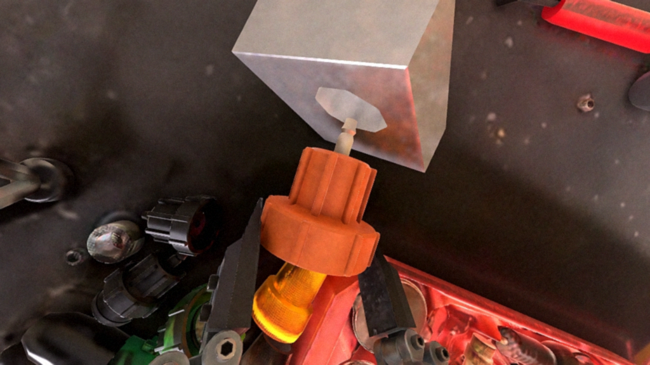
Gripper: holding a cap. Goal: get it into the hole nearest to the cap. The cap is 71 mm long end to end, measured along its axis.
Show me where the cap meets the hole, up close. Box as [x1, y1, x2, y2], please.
[190, 0, 470, 280]
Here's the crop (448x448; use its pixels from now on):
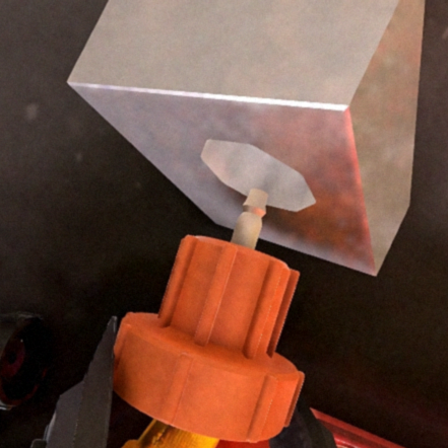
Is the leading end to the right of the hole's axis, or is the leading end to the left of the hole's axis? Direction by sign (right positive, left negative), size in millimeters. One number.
2.9
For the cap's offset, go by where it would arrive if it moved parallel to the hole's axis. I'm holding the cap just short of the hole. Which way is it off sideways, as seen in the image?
Right.
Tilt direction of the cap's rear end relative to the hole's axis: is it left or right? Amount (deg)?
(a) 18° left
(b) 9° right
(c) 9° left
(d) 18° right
b
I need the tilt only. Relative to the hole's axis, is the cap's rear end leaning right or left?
right
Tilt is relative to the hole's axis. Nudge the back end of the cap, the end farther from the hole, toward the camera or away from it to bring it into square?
Toward the camera
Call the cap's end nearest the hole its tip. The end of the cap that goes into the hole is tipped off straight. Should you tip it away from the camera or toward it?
away
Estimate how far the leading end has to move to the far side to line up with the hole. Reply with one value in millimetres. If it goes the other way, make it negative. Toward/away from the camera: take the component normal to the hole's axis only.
2.8
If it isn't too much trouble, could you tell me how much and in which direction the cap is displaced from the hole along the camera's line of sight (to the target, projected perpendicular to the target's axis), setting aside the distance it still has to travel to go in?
2.8 mm toward the camera
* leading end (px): (259, 192)
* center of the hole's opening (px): (256, 179)
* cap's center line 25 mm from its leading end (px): (236, 263)
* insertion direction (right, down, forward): [0.44, -0.90, 0.04]
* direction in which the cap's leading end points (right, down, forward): [0.30, -0.95, -0.03]
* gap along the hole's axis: 4.5 mm
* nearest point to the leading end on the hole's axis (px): (250, 190)
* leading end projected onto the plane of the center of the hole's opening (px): (265, 180)
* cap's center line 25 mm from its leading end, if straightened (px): (226, 259)
